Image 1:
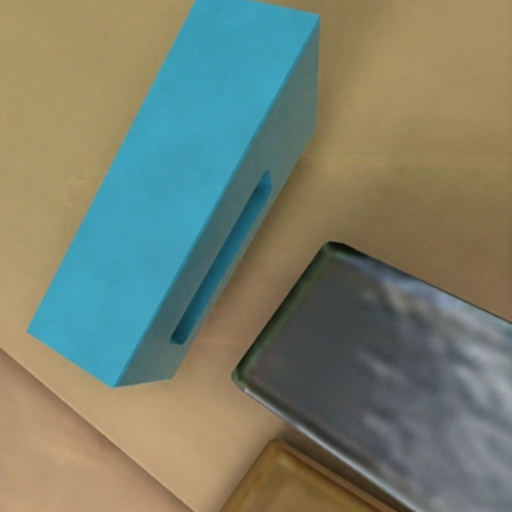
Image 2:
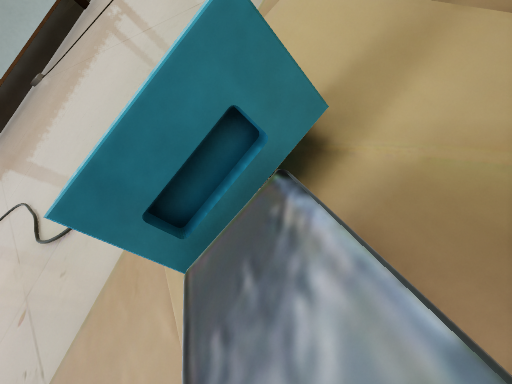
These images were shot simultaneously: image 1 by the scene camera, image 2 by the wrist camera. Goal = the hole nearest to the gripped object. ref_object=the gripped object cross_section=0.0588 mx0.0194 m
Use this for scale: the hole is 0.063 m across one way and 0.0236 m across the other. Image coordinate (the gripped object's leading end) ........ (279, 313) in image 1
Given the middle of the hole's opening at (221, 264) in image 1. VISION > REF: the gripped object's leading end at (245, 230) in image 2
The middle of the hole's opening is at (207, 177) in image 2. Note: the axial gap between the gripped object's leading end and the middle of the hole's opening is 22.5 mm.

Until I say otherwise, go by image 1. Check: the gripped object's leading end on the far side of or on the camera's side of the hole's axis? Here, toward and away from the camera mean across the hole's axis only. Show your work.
Image 1: leading end at (279, 313), hole at (221, 264)
Image 2: leading end at (245, 230), hole at (207, 177)
Let g be the gap along the axis, d the offset away from image 1's camera, and s the offset downward in image 1
s ≈ 6.5 mm
In image 1 it looks 25.8 mm out along the axis: 0.98 g + 0.22 d = 25.8
In image 2 it looks 26.4 mm out along the axis: 0.41 g + 0.82 d + 0.4 s = 26.4
Solving: g = 22.3 mm, d = 17.9 mm
Final answer: far side

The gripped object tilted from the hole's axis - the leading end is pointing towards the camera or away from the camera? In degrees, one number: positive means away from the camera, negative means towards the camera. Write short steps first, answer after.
If it were straight, the gripped object would be seen about 85° from end-on
It's seen about 78° from end-on
Its tail end leans 85 - 78 = 7° towards the camera, so its leading end points away from the camera
Final answer: 7

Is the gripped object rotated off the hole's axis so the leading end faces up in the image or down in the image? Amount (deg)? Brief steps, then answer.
Leading end at (279, 313)
50 mm back along its center line: (427, 400)
If it were straight, that would be at (432, 389)
The difference has a component of 11.8 px down in the image
At about 3.35 px/mm, that's 11.8 / 3.35 = 3.5 mm
Its tail end leans asin(3.5 / 50) = 4° that way, so its leading end points up in the image
Final answer: 4 deg up

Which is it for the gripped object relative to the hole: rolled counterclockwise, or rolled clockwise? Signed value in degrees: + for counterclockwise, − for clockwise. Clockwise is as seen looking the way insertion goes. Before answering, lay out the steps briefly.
Across its leading end, its midline runs from (233, 378) to (328, 244)
Matched to the hole, that would run from (232, 378) to (328, 244)
So it's rolled about 1° counterclockwise
Final answer: 1
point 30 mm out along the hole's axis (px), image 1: (308, 305)
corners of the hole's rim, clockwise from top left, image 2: (233, 101), (270, 138), (184, 241), (138, 219)
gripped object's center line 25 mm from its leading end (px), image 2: (261, 273)
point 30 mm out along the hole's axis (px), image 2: (226, 208)
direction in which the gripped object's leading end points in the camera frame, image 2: [-0.24, -0.40, 0.88]
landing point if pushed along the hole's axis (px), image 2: (229, 205)
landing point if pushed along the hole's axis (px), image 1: (221, 285)
